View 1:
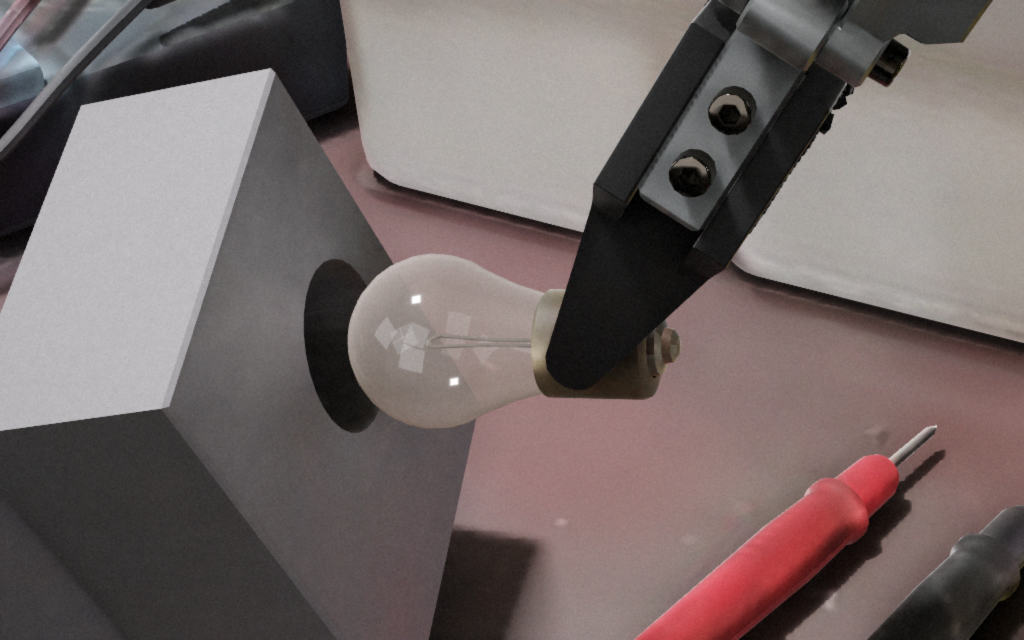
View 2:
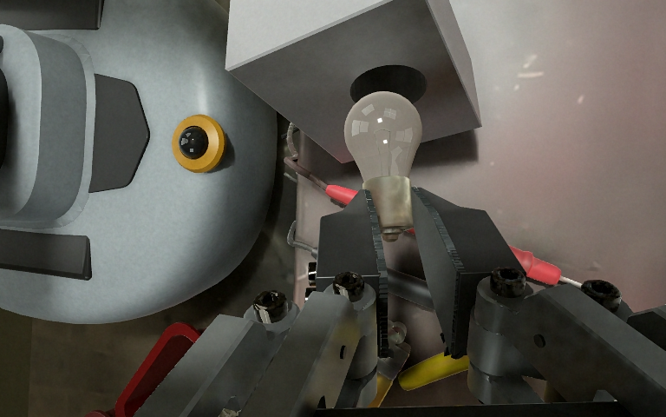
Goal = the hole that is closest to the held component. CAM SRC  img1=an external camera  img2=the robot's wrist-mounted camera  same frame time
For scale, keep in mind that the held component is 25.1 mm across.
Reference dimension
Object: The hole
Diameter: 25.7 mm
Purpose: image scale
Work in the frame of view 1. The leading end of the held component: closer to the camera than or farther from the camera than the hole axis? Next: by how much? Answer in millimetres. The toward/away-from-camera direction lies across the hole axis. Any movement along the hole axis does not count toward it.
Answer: closer, 3.5 mm
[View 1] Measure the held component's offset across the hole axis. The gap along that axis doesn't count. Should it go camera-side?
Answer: No.
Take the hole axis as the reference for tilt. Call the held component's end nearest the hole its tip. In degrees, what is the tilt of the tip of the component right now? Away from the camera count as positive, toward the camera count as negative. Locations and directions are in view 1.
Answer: -4°
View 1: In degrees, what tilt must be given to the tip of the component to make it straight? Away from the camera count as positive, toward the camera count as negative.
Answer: +4°
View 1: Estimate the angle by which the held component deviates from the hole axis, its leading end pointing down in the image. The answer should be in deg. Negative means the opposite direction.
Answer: -9
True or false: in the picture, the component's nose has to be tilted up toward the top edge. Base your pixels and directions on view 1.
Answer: False
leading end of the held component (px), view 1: [353, 339]
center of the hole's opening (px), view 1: [345, 345]
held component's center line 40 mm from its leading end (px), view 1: [619, 344]
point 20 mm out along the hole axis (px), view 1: [469, 327]
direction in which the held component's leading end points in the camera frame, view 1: [-0.95, -0.01, 0.31]
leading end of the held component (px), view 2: [380, 95]
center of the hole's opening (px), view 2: [388, 90]
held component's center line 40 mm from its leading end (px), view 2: [388, 214]
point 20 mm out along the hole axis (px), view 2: [392, 142]
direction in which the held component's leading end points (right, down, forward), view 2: [-0.05, -0.98, 0.18]
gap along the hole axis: 3.1 mm
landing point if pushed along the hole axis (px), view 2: [379, 87]
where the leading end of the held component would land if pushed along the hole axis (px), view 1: [334, 342]
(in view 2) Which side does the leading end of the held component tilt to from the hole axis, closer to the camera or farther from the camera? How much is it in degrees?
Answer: closer, 10°
